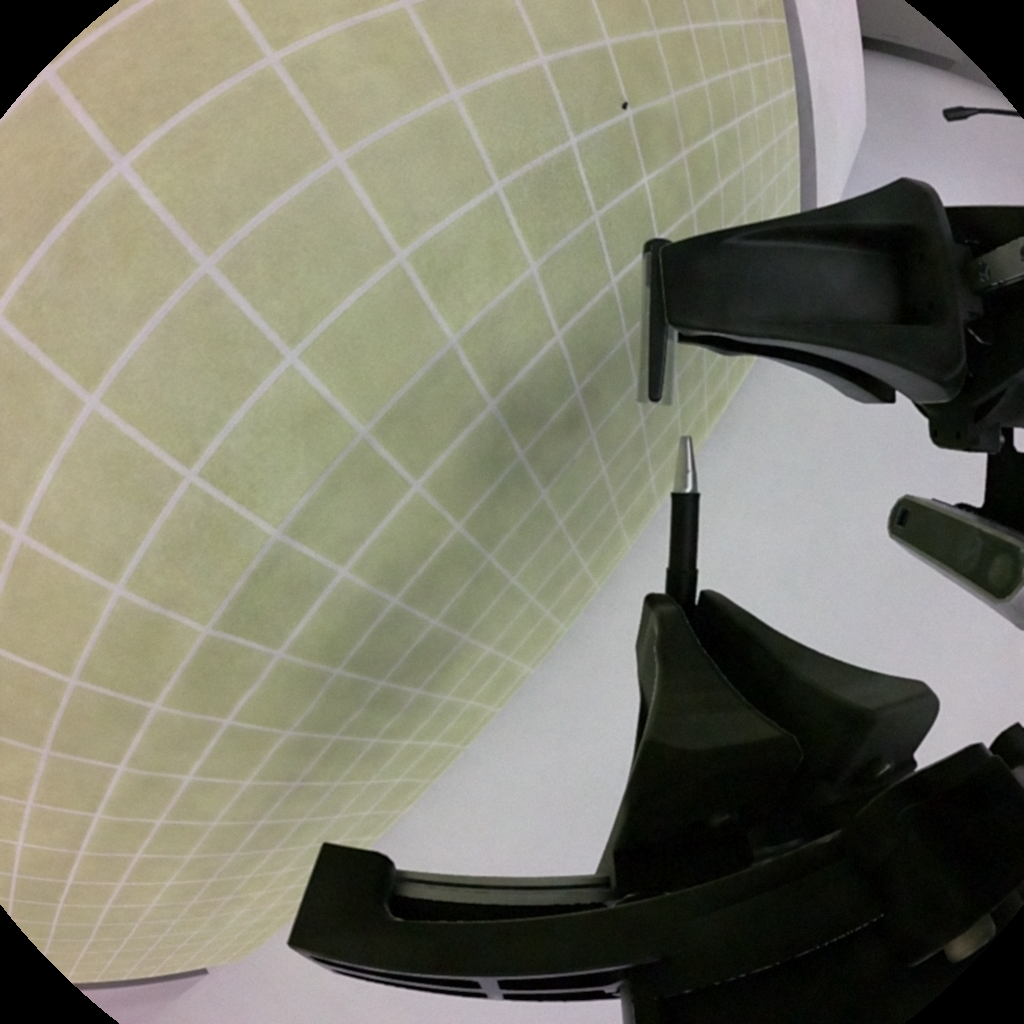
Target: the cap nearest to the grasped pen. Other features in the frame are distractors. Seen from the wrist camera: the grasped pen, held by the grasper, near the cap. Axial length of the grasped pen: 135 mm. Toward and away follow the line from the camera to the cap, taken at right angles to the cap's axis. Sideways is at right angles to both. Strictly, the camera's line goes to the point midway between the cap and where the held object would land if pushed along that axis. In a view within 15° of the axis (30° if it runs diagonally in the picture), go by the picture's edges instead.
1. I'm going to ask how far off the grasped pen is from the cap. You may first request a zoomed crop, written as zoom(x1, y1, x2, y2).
zoom(570, 390, 740, 560)
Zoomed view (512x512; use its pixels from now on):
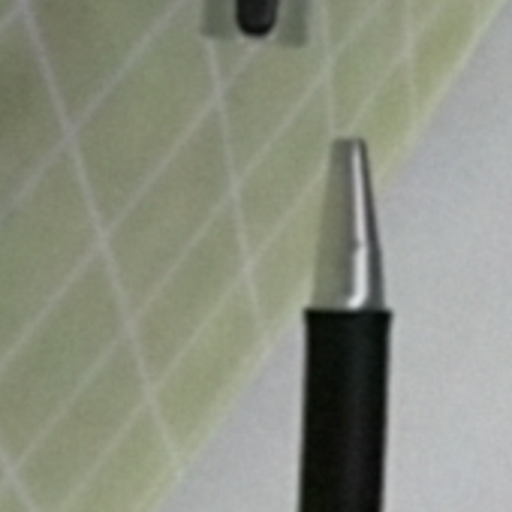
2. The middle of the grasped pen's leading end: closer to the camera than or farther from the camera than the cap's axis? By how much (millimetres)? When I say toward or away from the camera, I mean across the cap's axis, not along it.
Unclear from this view: probably between 0.0 mm and 18.0 mm farther. I'd look again from closer, or from another side.
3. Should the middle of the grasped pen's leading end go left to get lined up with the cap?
Yes
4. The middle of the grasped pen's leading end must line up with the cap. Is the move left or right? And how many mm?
9.0 mm left
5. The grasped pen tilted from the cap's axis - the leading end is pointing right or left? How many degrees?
6° left
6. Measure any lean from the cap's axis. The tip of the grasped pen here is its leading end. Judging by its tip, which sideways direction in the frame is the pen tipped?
Left
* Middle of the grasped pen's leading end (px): x=348, y=138
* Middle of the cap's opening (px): x=254, y=42
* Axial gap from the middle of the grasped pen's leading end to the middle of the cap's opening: 7.4 mm
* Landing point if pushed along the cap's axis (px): x=355, y=57
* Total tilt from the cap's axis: 9°
